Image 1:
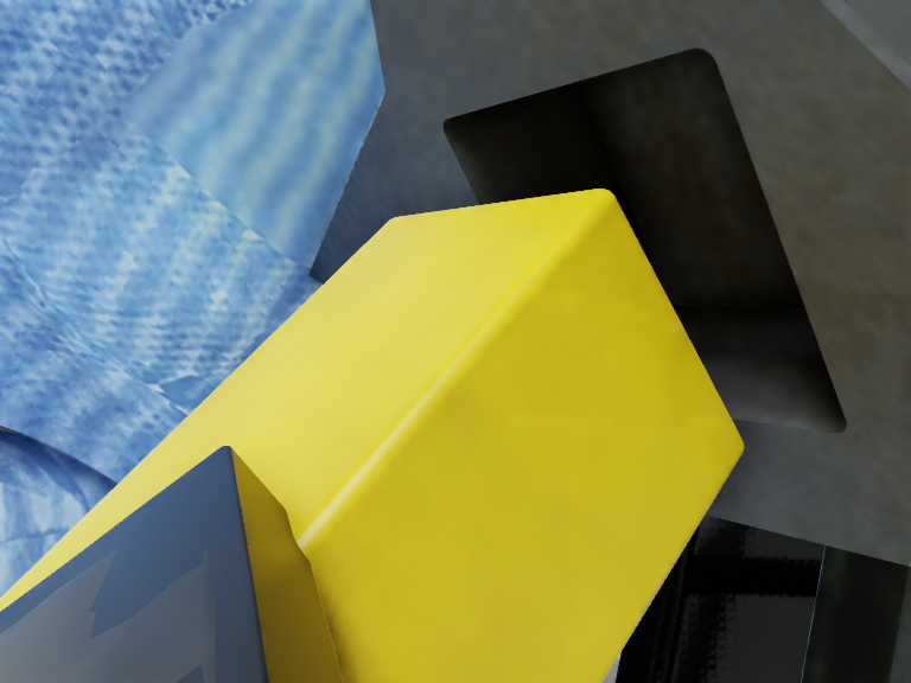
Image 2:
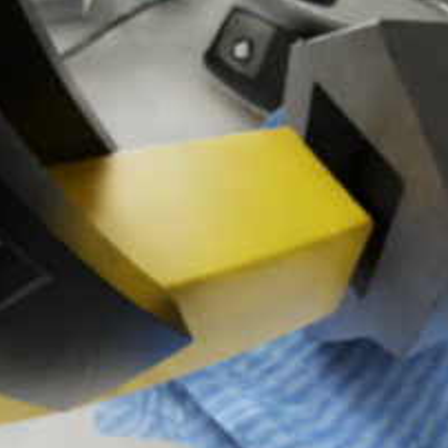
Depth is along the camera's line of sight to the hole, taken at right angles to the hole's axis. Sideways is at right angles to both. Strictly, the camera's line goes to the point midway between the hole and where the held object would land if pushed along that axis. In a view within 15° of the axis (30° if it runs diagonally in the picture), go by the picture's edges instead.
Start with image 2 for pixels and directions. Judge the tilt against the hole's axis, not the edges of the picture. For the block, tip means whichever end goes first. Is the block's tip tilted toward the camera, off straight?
No.

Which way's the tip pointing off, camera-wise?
Away from the camera.

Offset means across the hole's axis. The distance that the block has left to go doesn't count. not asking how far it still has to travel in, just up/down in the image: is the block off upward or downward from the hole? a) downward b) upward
a

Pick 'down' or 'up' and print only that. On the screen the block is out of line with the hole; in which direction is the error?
down

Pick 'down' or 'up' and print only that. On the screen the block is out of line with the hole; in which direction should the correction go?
up

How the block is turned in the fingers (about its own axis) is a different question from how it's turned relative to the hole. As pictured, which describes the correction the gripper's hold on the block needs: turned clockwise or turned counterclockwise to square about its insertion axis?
It needs to be turned counterclockwise.

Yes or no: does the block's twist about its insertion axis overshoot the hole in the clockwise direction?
Yes

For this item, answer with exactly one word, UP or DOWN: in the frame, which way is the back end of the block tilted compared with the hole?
DOWN

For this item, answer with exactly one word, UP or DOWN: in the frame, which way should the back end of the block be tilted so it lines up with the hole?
UP
